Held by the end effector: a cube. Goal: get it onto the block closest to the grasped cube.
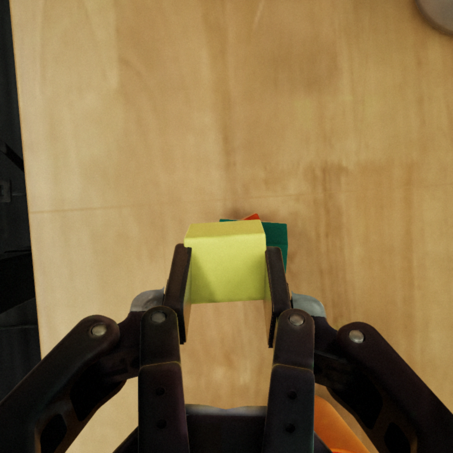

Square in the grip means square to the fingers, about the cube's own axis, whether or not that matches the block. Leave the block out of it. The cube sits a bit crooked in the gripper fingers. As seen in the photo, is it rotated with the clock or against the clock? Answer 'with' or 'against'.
against

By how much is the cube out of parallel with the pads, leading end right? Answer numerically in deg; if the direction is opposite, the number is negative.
+1

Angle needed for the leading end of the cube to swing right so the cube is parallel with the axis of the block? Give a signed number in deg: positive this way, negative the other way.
0

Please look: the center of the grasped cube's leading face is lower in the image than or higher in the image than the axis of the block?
higher

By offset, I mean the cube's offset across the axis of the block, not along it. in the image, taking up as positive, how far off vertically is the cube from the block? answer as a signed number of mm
+5 mm

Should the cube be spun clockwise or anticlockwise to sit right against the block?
clockwise

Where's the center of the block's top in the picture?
(251, 257)

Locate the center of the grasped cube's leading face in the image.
(227, 252)

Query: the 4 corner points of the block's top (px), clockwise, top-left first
(217, 238), (288, 244), (285, 276), (215, 270)

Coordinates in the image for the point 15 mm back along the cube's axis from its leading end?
(226, 257)

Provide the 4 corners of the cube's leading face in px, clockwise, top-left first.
(189, 223), (260, 219), (264, 280), (194, 285)

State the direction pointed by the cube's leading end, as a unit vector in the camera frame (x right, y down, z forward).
[0.01, -0.08, 1.00]

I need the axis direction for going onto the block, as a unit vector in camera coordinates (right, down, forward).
[0.02, -0.05, 1.00]

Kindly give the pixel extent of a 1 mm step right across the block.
1.9

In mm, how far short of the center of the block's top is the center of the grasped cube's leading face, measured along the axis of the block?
Unclear from nearly end-on: about 13 to 36 mm. A look from the side would help.

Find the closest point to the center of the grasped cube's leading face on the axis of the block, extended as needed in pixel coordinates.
(253, 262)

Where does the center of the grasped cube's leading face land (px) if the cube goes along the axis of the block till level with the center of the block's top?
(227, 248)

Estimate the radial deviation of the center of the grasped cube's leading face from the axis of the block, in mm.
14
